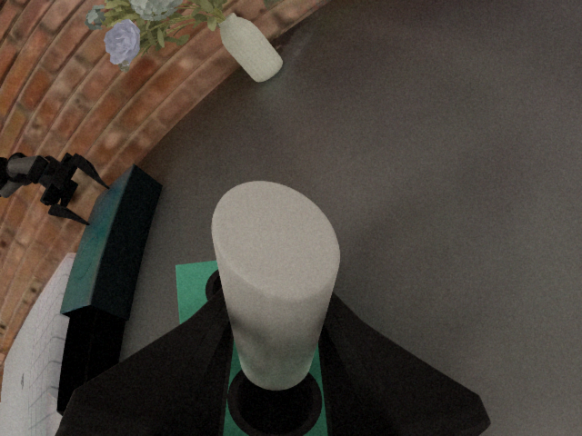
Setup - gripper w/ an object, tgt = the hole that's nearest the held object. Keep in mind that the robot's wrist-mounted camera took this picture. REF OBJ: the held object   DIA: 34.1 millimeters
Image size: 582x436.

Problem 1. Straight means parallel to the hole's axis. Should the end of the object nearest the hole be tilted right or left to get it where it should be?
left
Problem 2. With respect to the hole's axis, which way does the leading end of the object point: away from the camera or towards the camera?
Away
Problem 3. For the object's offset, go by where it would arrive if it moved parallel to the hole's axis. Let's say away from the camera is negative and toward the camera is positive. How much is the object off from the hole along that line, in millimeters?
-19.8 mm
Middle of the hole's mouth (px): (275, 398)
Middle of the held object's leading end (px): (275, 358)
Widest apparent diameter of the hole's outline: 77 px
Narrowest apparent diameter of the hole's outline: 68 px
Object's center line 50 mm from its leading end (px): (276, 303)
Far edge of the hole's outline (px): (281, 366)
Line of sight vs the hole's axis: 18.7°
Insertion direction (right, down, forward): [-0.11, 0.80, 0.59]
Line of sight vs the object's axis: 22.1°
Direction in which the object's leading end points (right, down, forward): [-0.05, 0.76, 0.65]
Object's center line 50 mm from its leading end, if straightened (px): (285, 295)
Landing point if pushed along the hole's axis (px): (275, 361)
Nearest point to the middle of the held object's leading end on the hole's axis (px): (275, 396)
